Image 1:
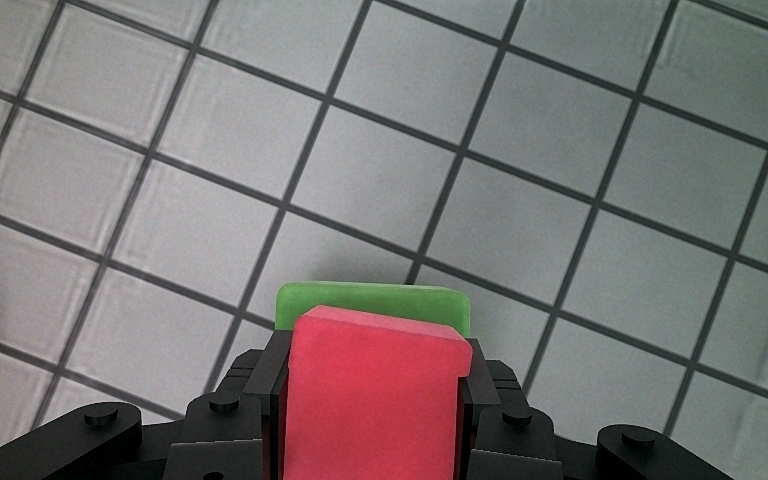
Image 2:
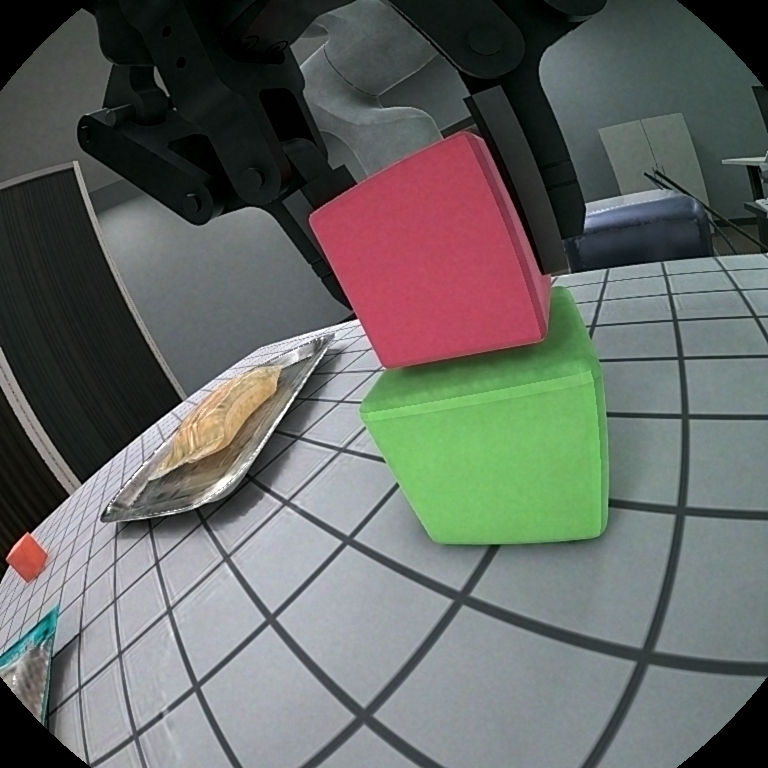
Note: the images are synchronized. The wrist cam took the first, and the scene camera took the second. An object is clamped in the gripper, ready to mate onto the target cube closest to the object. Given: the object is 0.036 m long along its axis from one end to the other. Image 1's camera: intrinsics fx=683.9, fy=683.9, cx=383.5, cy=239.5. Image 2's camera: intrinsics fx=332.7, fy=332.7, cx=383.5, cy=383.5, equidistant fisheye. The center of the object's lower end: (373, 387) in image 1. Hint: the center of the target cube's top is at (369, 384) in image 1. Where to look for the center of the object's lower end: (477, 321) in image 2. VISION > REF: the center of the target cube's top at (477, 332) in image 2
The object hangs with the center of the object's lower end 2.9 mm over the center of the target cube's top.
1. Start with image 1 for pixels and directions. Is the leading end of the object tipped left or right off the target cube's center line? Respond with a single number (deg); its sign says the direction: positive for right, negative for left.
0
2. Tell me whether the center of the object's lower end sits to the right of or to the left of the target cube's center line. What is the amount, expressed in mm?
right, 1 mm
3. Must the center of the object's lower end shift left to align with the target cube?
yes
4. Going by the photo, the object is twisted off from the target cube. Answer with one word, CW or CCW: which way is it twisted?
CW
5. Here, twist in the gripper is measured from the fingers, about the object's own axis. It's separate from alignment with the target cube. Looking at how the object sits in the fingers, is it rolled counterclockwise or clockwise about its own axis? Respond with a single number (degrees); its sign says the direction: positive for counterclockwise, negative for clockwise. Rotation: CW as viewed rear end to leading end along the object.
-7
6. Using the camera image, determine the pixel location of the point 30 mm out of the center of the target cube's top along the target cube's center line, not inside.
(366, 408)
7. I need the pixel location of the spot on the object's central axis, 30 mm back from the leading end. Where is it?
(370, 414)
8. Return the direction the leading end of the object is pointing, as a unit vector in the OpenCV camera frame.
[0.00, 0.03, 1.00]
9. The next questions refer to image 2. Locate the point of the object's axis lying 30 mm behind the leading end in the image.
(426, 197)
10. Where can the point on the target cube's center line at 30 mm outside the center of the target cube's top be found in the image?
(427, 211)
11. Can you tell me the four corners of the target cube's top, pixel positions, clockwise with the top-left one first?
(416, 322), (563, 281), (595, 358), (353, 406)
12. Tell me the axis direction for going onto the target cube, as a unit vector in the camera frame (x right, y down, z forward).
[0.42, 0.83, 0.37]
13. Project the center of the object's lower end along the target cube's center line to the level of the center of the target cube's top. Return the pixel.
(481, 332)
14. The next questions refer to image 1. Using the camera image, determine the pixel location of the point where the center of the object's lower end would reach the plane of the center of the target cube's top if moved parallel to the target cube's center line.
(373, 385)
